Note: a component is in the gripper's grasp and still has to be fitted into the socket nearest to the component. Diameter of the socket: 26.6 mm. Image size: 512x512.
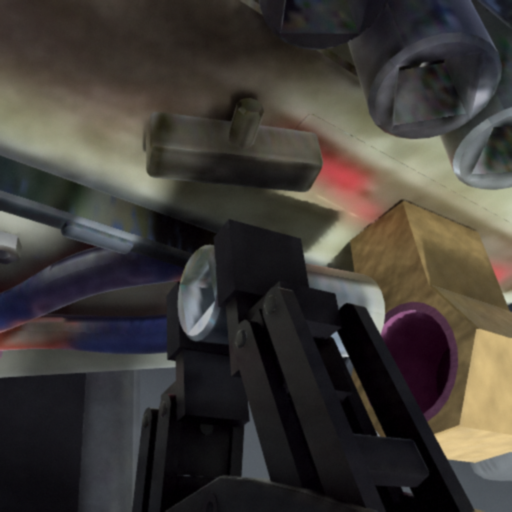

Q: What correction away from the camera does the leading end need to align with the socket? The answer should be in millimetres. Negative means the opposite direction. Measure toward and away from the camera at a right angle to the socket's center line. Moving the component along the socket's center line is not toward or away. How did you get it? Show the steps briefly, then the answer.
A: Leading end at (358, 315), socket at (406, 363)
Gap along the axis ≈ 11.3 mm
Pushed straight in, it lands at (390, 324)
Its miss has a component of 24.4 px farther from the camera
Scale that way ≈ 2.91 px/mm
Offset = 24.4 / 2.91 = 8.4 mm
=> -8.4

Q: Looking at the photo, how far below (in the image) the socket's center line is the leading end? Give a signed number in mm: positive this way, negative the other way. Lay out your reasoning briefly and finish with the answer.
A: Leading end at (358, 315), socket at (406, 363)
Gap along the axis ≈ 11.3 mm
Pushed straight in, it lands at (390, 324)
Its miss has a component of 33.7 px up in the image
Scale that way ≈ 3.96 px/mm
Offset = 33.7 / 3.96 = 8.5 mm
=> -8.5

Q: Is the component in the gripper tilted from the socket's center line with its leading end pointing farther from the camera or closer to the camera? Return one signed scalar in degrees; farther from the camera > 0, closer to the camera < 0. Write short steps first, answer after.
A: If it were straight, the component would be seen about 49° from end-on
It's seen about 49° from end-on
Its rear end leans 49 - 49 = 0°
=> 0

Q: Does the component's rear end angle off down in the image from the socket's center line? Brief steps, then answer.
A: Leading end at (358, 315)
30 mm back along its center line: (256, 300)
If it were straight, that would be at (260, 288)
The difference has a component of 12.4 px down in the image
At about 4.45 px/mm, that's 12.4 / 4.45 = 2.8 mm
Its rear end leans asin(2.8 / 30) = 5° that way, so its leading end points up in the image
=> Yes

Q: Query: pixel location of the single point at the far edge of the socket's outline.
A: (369, 352)

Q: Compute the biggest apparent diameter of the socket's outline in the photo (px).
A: 110 px

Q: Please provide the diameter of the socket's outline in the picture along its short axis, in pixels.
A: 82 px

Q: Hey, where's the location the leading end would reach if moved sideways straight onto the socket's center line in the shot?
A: (373, 355)
